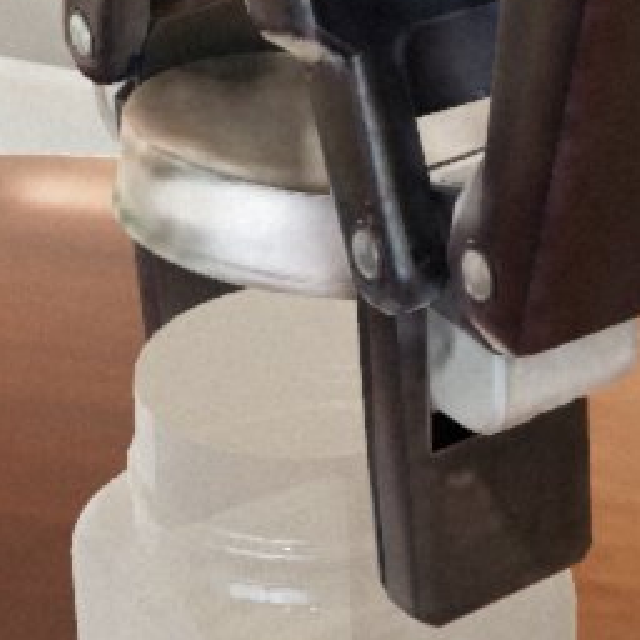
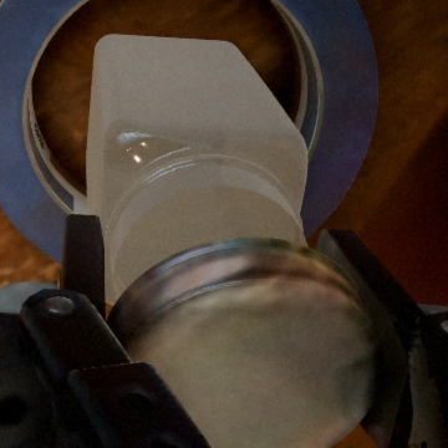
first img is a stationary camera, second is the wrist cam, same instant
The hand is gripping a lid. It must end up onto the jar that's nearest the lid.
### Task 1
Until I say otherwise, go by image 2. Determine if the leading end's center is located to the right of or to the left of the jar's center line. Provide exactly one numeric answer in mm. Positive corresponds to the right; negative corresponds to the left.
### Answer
0
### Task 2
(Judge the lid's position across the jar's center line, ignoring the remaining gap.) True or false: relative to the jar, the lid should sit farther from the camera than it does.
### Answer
False
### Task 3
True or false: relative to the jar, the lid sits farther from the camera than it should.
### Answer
True
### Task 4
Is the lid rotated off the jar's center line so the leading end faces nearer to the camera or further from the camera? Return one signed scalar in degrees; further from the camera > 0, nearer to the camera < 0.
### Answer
-9
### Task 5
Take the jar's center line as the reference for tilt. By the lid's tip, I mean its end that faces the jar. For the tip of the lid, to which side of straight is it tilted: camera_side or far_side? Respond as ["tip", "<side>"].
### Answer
["tip", "camera_side"]
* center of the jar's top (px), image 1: (310, 363)
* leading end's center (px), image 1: (333, 215)
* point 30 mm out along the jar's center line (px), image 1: (298, 101)
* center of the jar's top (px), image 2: (211, 276)
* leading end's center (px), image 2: (232, 343)
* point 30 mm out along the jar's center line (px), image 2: (240, 373)
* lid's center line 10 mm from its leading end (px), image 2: (244, 386)
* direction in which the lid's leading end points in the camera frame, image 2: [0.00, -0.54, 0.84]
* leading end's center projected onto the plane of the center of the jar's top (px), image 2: (218, 298)
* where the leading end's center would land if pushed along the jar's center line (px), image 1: (338, 342)
